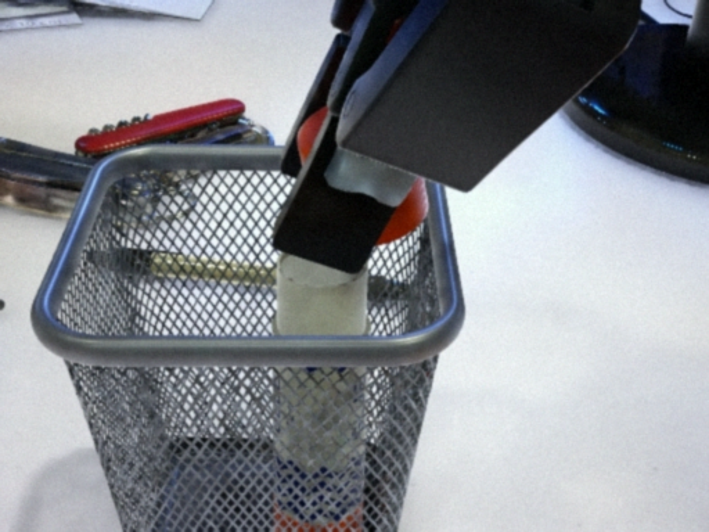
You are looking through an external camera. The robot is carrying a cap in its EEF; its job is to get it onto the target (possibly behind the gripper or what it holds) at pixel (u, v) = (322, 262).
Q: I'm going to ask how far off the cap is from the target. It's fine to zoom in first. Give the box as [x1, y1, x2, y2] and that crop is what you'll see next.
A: [240, 140, 600, 500]
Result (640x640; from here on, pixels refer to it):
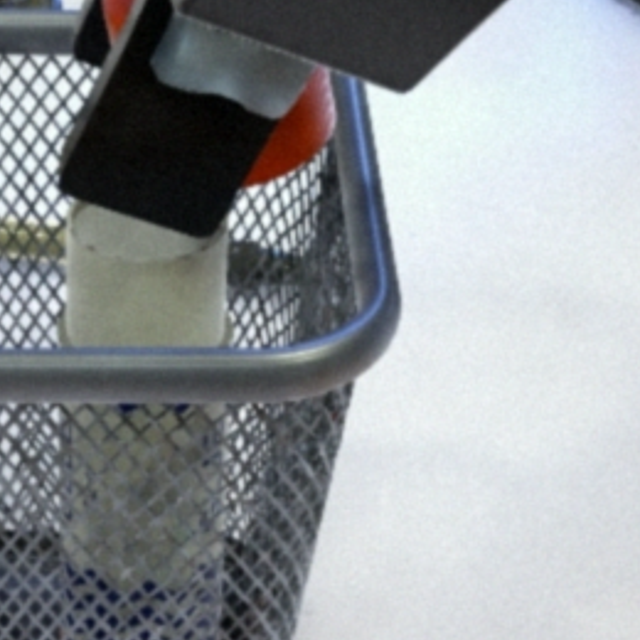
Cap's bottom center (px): x=235, y=129
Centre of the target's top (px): x=147, y=217
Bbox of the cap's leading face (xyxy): [135, 71, 335, 192]
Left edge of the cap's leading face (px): x=135, y=143
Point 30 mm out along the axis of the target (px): x=149, y=30
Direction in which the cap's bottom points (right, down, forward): [0.17, 0.77, 0.61]
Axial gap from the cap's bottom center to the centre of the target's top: 21 mm
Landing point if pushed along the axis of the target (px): x=230, y=259
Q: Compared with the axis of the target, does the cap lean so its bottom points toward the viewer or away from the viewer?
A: Away
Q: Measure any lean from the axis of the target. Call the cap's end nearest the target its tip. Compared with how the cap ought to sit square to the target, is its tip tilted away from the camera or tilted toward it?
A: Away from the camera
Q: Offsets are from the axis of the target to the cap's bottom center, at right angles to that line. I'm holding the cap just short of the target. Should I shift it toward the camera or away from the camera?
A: I should shift it away from the camera.
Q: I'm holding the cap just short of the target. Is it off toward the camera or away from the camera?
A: It's off toward the camera.
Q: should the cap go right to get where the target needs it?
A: no
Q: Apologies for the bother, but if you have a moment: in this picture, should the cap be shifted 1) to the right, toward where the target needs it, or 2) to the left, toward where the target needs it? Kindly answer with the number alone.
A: 2
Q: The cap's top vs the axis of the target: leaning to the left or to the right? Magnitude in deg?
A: Left, 11 degrees
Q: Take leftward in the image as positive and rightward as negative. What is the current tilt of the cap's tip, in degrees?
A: -11°
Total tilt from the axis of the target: 13 degrees
